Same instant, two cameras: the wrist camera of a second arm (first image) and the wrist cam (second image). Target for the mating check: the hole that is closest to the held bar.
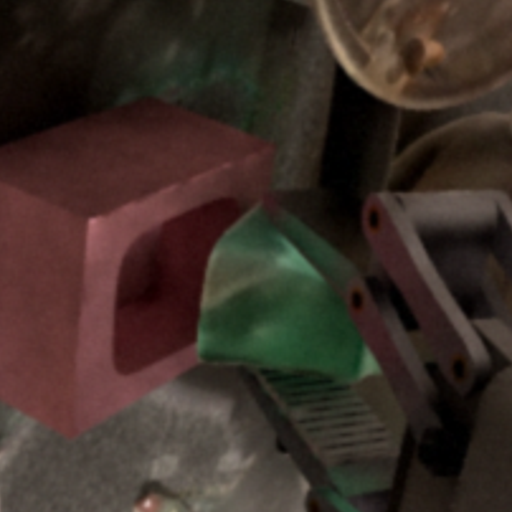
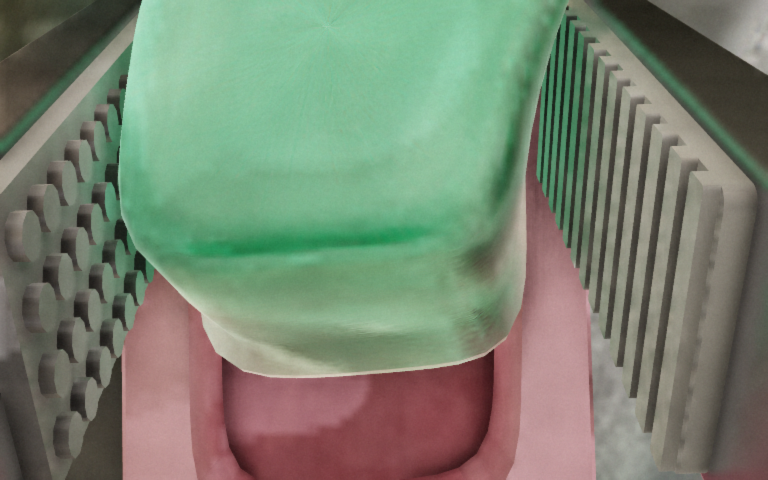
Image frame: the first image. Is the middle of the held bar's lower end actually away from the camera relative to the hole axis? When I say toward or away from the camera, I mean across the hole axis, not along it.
Yes

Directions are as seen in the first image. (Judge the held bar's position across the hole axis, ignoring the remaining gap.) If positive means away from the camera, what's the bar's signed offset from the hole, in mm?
+16.0 mm

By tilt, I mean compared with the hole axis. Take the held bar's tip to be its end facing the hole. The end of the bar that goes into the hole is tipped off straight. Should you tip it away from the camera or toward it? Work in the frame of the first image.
away

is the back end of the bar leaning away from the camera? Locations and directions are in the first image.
yes
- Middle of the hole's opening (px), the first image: x=177, y=286
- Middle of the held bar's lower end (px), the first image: x=236, y=278
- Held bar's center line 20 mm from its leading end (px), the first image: x=304, y=300
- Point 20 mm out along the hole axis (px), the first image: x=237, y=315
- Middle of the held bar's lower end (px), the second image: x=364, y=190
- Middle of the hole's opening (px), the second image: x=357, y=332
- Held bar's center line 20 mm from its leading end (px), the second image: x=361, y=127
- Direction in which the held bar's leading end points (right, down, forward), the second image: [-0.01, 0.27, 0.96]
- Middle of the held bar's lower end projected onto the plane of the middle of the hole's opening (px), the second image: x=364, y=195
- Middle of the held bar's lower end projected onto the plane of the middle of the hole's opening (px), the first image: x=218, y=270

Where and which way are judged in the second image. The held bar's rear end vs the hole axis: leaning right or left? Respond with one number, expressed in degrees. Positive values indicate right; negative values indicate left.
-1
